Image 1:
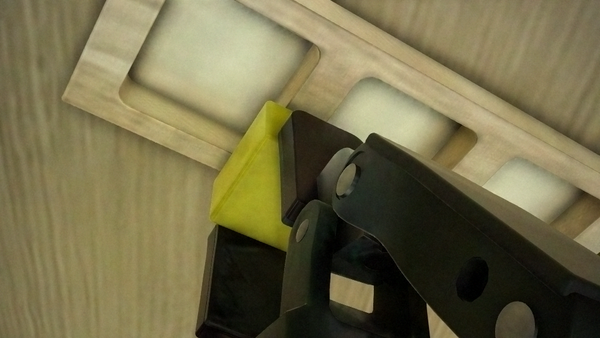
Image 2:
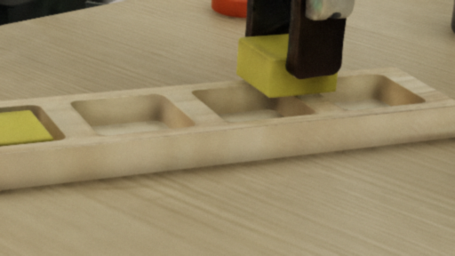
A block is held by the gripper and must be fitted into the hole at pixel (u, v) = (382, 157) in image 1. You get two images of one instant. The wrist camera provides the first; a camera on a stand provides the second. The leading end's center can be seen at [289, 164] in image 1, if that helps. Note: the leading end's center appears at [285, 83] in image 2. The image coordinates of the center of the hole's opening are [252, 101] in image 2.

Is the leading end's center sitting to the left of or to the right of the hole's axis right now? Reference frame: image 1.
left

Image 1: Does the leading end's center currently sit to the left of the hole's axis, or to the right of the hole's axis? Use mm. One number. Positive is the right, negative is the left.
-25.8

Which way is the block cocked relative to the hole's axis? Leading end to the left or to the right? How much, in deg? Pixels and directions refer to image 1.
0 degrees
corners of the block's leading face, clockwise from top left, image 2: [235, 75], [300, 69], [336, 92], [268, 98]
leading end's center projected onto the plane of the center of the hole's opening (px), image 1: [289, 162]
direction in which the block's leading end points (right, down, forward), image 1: [-0.02, -0.61, 0.79]
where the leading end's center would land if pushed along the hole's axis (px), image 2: [285, 86]
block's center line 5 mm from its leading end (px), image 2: [286, 72]
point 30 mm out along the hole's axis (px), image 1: [398, 232]
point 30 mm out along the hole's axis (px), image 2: [257, 28]

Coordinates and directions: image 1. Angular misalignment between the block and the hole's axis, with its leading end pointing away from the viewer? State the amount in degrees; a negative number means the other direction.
0

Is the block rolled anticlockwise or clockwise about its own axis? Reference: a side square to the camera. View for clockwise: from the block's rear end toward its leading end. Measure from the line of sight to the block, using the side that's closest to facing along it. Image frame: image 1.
clockwise
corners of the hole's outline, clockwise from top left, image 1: [365, 71], [483, 136], [396, 229], [284, 177]
